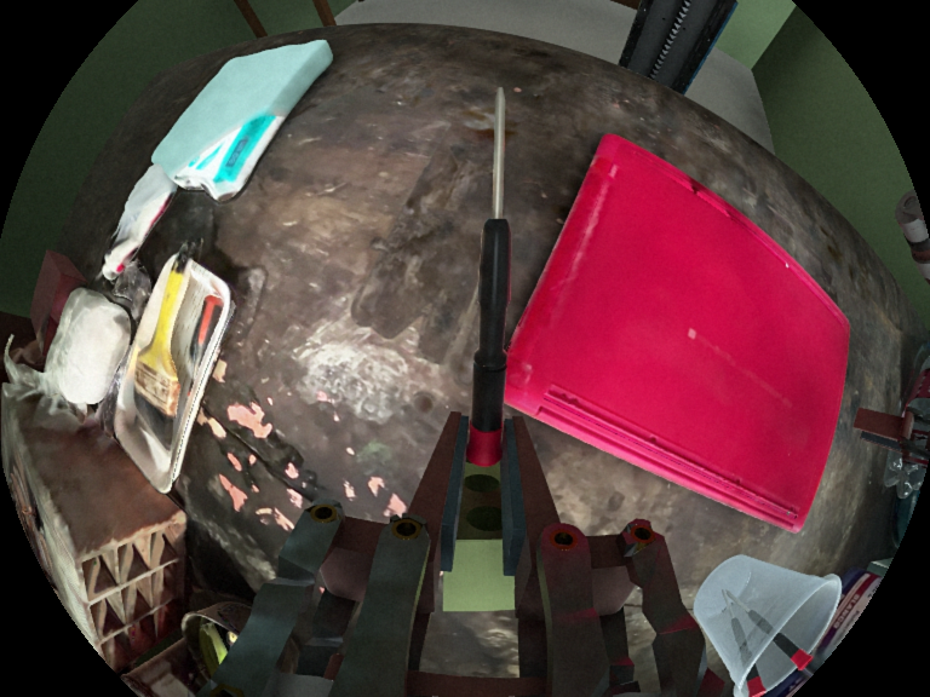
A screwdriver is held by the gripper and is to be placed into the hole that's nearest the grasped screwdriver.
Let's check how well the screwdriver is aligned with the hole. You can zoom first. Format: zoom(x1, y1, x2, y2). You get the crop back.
zoom(300, 300, 590, 590)
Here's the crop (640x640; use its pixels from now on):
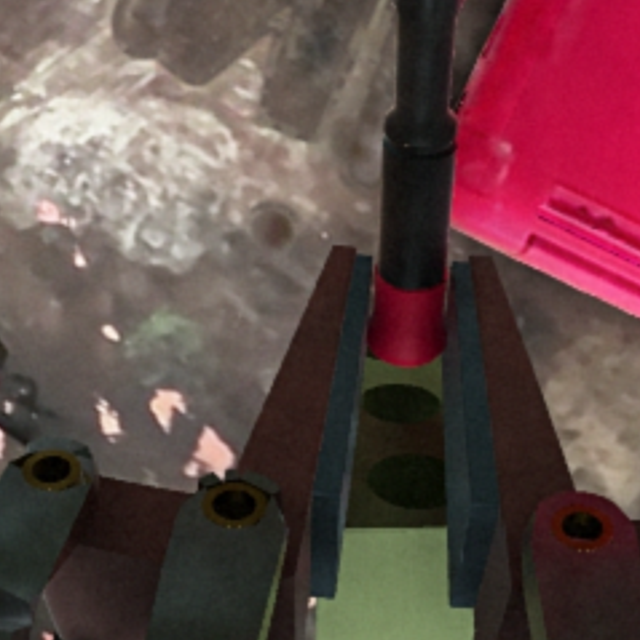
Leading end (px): (406, 340)
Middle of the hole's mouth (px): (400, 402)
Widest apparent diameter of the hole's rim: 82 px
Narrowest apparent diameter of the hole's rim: 39 px
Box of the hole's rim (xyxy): [359, 383, 441, 423]
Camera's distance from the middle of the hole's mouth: 14.3 cm
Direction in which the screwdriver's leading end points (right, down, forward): [-0.02, 0.91, 0.42]
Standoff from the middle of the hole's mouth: 17.2 mm
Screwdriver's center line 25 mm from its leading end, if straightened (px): (416, 202)
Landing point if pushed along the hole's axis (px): (399, 423)
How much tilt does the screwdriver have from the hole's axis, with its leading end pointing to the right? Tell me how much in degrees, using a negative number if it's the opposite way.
0
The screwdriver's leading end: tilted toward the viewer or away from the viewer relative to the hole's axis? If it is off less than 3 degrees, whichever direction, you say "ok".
Away
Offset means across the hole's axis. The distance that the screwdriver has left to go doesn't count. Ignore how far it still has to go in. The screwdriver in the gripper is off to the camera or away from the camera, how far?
To the camera, 7.7 mm.
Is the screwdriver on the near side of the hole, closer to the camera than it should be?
Yes
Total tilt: 18 degrees
